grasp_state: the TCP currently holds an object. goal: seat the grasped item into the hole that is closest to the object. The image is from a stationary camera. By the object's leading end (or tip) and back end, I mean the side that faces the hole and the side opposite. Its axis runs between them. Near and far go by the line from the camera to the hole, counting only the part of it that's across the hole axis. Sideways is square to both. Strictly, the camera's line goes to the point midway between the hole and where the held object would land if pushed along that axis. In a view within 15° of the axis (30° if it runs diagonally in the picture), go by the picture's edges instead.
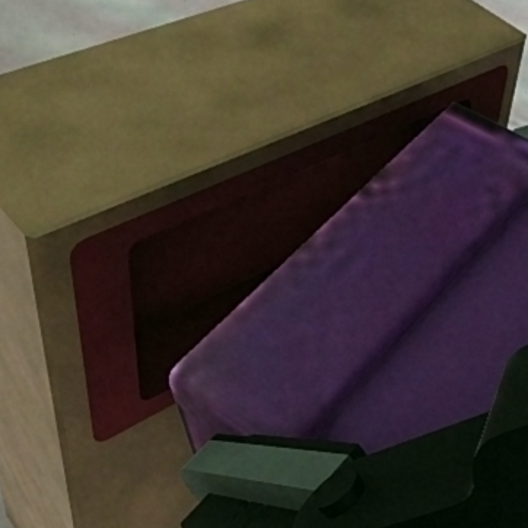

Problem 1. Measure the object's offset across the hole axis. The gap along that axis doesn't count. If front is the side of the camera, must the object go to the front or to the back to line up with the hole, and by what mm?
To the back, 4 mm.
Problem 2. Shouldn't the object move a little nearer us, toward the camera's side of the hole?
No
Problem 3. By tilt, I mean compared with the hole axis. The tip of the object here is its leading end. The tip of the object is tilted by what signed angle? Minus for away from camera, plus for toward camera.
+7°
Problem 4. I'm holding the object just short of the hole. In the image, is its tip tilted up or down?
Down
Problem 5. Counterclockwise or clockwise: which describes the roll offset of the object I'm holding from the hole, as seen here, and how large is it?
Counterclockwise, 11°.
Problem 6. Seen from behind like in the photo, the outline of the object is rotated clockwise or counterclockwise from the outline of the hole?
counterclockwise
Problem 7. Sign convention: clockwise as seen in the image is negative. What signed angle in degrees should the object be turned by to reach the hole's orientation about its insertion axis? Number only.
-11
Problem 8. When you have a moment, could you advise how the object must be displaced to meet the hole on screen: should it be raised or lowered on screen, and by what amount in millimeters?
Raised, 3 mm
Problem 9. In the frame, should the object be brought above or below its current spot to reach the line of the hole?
Above
